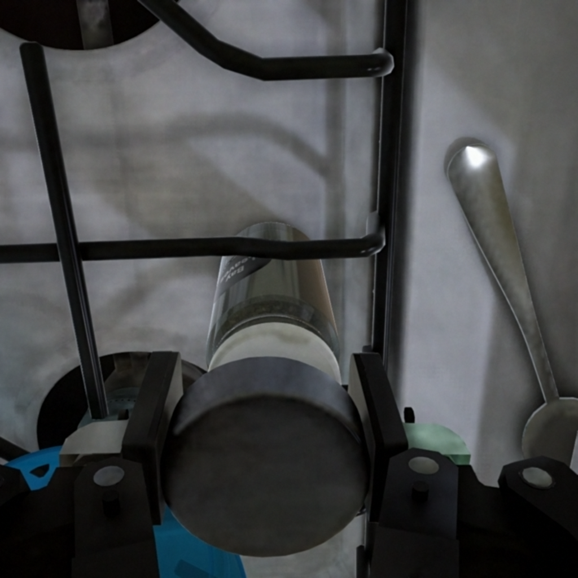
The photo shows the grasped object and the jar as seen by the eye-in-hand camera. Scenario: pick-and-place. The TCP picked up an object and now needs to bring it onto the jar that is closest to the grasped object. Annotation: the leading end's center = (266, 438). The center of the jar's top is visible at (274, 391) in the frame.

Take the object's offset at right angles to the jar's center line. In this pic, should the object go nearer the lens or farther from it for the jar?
Farther

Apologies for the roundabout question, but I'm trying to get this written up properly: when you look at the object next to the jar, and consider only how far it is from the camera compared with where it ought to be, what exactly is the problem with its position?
It's too close to the camera
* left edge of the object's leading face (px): (169, 440)
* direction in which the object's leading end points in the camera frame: [-0.02, -0.40, 0.91]
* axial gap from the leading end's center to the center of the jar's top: 37.0 mm
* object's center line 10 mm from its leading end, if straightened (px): (266, 468)
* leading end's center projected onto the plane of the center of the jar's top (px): (265, 354)
